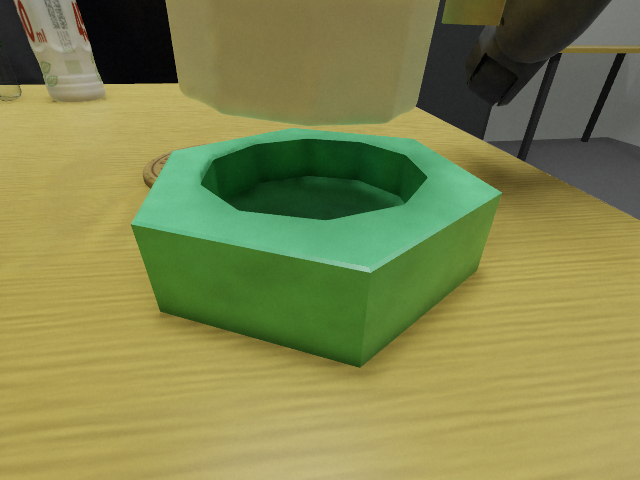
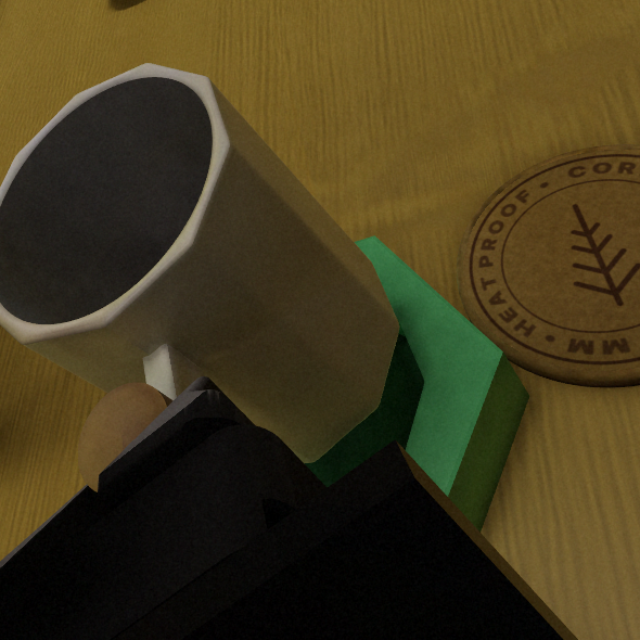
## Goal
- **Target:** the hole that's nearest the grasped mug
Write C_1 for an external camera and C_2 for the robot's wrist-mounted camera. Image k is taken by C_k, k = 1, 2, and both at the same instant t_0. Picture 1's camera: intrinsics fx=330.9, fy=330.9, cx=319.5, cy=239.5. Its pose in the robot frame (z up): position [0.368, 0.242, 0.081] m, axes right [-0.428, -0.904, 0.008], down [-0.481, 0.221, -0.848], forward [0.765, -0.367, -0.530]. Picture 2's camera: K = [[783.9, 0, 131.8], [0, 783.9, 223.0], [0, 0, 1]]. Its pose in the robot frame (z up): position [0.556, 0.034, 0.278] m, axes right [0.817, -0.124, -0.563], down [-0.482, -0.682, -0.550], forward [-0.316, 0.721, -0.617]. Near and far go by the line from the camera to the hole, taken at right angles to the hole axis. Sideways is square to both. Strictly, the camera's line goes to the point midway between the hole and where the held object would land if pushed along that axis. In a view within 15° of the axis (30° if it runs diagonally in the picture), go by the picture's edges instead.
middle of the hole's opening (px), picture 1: (314, 168)
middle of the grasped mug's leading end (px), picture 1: (301, 99)
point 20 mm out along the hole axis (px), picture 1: (314, 116)
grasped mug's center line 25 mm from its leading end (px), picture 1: (304, 19)
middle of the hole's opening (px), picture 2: (300, 394)
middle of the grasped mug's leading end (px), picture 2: (282, 349)
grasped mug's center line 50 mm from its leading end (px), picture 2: (202, 286)
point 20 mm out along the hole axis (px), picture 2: (275, 370)
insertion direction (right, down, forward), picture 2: [0.56, 0.55, 0.62]
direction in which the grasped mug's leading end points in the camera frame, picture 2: [0.60, 0.49, 0.64]
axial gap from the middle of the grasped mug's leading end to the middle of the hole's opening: 25.3 mm
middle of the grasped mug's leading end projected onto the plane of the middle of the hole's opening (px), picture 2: (313, 381)
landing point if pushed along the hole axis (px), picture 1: (302, 164)
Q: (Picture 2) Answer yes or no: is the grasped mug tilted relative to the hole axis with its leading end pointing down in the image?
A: no
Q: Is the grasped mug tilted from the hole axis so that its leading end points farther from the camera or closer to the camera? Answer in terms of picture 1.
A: farther
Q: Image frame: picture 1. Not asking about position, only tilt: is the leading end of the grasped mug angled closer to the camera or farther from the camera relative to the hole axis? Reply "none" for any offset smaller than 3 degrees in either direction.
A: none
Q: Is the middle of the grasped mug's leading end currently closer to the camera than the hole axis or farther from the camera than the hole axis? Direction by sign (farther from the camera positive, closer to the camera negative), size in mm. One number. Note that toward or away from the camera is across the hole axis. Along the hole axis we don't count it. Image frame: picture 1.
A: 4.5
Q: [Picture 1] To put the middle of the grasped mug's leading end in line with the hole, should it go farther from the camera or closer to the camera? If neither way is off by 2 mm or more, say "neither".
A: closer
